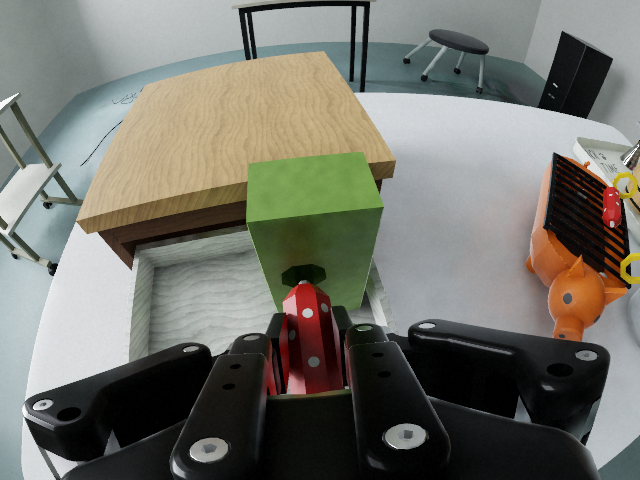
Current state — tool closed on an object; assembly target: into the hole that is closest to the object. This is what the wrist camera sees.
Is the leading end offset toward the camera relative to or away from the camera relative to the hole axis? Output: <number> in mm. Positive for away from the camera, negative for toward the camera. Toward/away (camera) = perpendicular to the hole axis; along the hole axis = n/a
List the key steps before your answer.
Leading end at (304, 282), hole at (303, 277)
Gap along the axis ≈ 1.3 mm
Pushed straight in, it lands at (303, 280)
Its miss has a component of 3.2 px away from the camera
Scale that way ≈ 0.97 px/mm
Offset = 3.2 / 0.97 = 3.3 mm
So: 3.3
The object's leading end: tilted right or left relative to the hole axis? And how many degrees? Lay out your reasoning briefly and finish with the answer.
Leading end at (304, 282)
50 mm back along its center line: (316, 381)
If it were straight, that would be at (317, 382)
The difference has a component of 0.3 px left
At about 2.34 px/mm, that's 0.3 / 2.34 = 0.1 mm
Its back end leans asin(0.1 / 50) = 0° that way
So: 0°
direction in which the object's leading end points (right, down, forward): [-0.13, -0.77, 0.62]
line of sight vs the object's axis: 59°
